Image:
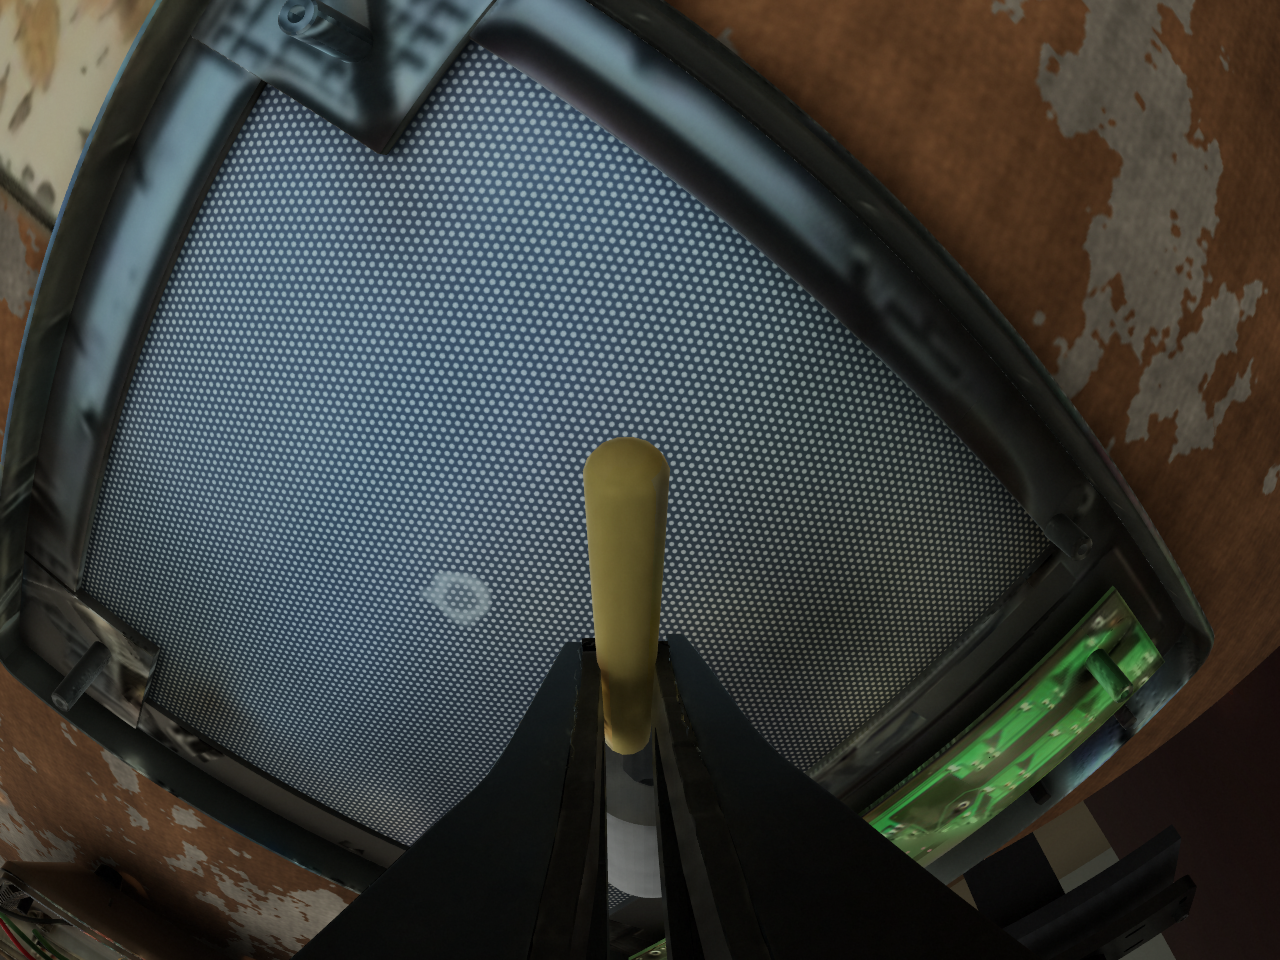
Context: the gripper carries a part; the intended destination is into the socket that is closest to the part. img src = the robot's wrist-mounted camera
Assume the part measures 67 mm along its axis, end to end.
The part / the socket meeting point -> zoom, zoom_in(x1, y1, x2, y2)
zoom_in(570, 630, 770, 830)
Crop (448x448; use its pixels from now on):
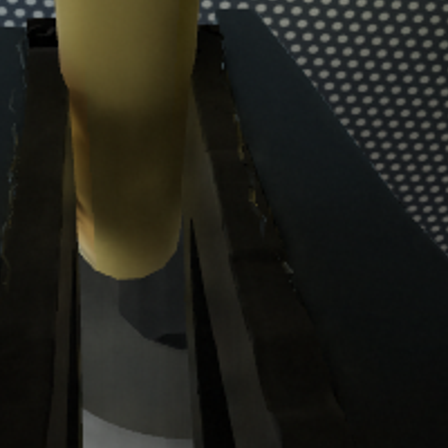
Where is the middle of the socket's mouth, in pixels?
(189, 277)
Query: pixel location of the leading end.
(127, 241)
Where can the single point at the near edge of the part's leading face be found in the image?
(127, 285)
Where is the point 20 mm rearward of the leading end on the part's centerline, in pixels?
(127, 131)
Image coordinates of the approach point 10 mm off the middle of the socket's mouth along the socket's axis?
(191, 215)
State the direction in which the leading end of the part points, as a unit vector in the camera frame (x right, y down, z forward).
[-0.01, 0.69, 0.72]
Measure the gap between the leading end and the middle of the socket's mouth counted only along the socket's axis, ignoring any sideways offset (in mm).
5.9
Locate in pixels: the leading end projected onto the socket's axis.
(190, 242)
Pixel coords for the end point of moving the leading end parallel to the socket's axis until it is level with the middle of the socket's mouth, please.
(129, 275)
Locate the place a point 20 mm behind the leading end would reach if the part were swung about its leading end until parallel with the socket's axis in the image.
(121, 95)
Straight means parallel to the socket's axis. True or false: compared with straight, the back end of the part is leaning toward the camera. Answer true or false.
true
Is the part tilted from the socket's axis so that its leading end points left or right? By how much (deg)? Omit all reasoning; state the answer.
1 degree left
